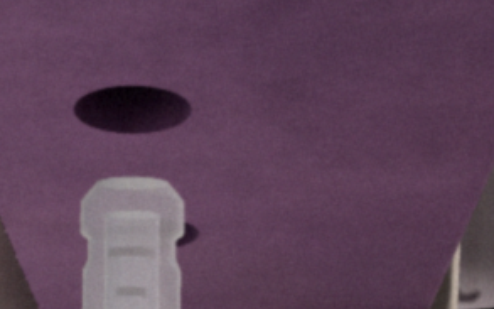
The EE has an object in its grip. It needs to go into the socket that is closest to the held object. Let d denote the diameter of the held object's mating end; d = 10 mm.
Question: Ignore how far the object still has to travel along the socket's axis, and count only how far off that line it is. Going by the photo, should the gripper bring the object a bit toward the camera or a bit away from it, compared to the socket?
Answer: A bit away from the camera, 6.3 mm.
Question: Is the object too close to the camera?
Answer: Yes.
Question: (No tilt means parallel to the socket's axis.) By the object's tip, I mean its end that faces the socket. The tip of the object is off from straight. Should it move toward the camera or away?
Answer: away
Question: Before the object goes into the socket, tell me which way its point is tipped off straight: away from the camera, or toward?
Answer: Toward
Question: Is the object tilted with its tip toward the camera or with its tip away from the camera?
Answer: It's tilted 11.0° with its tip toward the camera.
